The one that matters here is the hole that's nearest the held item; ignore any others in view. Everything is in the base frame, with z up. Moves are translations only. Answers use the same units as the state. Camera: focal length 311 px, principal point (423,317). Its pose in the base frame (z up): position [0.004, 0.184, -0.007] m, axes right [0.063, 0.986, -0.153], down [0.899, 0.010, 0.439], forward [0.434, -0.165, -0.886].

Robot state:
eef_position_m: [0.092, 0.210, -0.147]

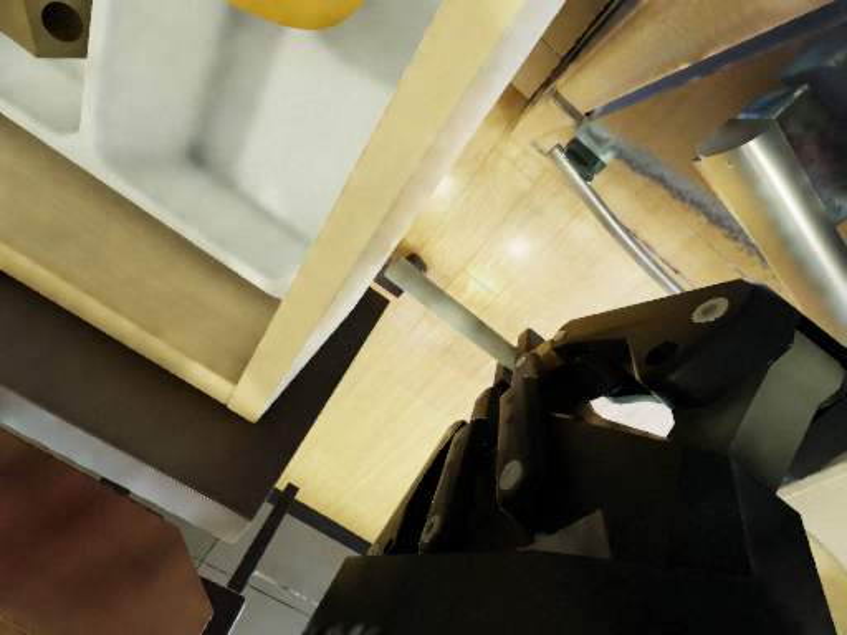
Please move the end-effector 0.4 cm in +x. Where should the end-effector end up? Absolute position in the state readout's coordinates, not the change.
[0.096, 0.210, -0.147]

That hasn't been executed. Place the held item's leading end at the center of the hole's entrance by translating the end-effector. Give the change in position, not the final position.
[-0.088, -0.105, 0.003]
